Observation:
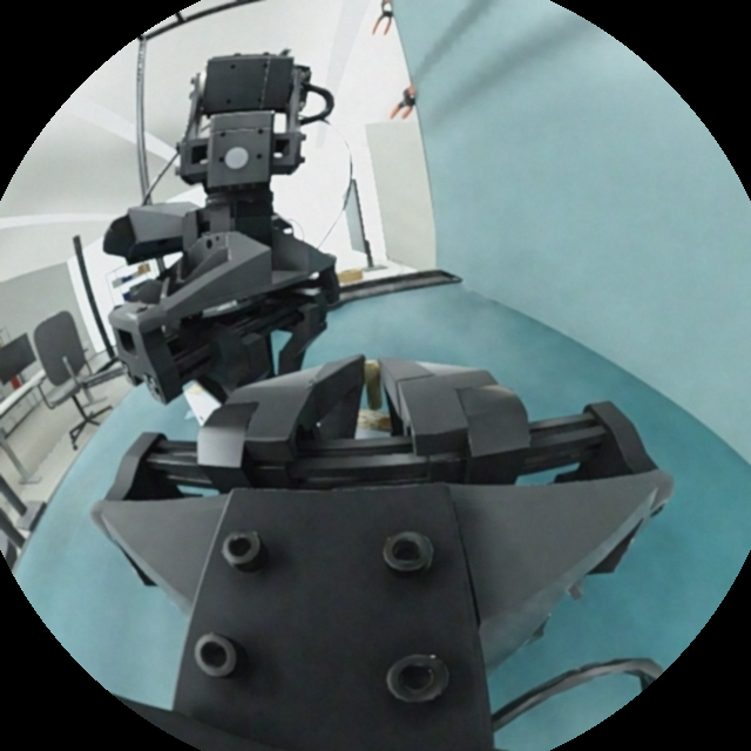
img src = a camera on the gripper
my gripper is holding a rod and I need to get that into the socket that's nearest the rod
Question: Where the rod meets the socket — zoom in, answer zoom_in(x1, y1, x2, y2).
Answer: zoom_in(320, 330, 440, 450)
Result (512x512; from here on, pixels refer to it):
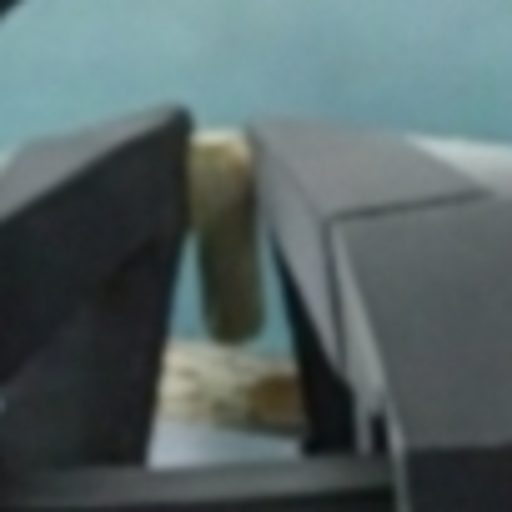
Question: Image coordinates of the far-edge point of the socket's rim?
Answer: [274, 374]
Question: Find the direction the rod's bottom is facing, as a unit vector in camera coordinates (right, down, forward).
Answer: [0.09, 0.98, 0.20]
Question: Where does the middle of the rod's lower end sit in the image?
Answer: [236, 339]
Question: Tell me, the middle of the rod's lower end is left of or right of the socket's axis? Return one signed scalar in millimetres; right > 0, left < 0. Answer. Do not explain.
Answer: -3.8
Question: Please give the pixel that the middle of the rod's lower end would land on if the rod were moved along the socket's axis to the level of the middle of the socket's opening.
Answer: [244, 384]
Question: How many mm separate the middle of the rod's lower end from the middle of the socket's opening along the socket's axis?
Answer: 7.1 mm
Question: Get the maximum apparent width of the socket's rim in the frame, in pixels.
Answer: 66
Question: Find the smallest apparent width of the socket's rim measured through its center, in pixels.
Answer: 41
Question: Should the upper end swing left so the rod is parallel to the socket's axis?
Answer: Yes
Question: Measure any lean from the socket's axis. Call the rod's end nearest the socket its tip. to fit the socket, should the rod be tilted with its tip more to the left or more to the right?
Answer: right
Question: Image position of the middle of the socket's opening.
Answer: [278, 394]
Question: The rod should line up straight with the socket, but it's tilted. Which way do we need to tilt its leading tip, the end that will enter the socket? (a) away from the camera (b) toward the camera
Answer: a
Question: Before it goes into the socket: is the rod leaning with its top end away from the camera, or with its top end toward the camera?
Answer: away
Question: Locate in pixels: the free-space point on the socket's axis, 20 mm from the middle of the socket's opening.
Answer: [255, 257]
